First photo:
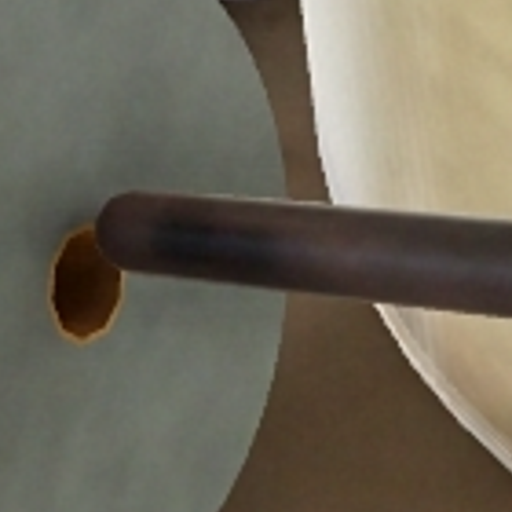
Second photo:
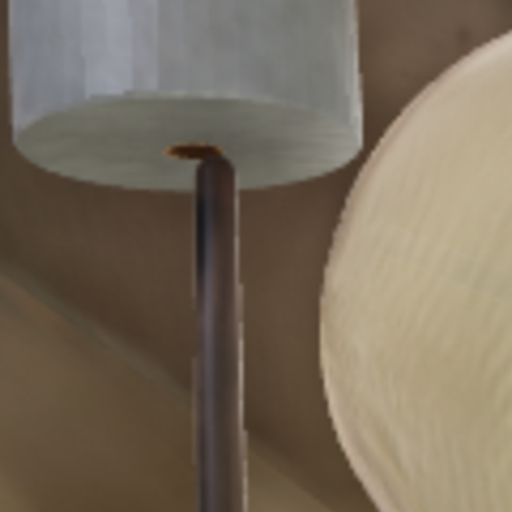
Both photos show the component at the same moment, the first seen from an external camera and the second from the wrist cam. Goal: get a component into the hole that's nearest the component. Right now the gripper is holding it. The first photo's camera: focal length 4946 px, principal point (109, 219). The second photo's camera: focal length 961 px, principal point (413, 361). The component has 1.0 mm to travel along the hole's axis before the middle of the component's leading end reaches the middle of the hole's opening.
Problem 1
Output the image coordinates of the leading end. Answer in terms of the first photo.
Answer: (102, 228)
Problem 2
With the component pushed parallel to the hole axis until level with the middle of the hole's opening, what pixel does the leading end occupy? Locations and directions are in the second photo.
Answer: (214, 146)
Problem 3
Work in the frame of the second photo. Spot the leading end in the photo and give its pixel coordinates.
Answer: (214, 155)
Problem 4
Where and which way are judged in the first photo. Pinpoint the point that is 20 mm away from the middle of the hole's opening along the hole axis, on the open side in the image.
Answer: (370, 316)
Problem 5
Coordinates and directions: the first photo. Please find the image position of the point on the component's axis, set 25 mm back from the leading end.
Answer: (458, 260)
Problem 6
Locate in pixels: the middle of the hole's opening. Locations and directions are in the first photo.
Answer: (87, 284)
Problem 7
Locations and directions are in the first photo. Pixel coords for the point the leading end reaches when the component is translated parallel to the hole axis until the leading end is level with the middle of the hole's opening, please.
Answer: (88, 227)
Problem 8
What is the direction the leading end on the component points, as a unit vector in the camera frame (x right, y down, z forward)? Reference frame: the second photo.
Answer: [-0.06, -1.00, 0.08]
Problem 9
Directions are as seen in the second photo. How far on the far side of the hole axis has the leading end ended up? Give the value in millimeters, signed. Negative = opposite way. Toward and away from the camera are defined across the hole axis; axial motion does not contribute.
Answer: -2.3
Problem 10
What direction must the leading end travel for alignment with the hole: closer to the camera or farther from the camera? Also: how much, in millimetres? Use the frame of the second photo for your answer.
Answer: Farther, 2.3 mm
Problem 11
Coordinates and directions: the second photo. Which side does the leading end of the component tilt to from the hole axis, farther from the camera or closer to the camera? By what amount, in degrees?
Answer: Farther, 1 deg
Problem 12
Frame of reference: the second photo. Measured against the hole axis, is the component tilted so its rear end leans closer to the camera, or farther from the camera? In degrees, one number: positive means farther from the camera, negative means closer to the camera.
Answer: -1
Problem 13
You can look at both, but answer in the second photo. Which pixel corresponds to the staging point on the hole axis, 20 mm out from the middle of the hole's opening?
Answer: (201, 315)
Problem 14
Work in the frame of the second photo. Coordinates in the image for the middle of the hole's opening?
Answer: (194, 151)
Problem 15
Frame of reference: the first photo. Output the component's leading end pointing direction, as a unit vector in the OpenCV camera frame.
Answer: [-0.78, -0.07, 0.62]
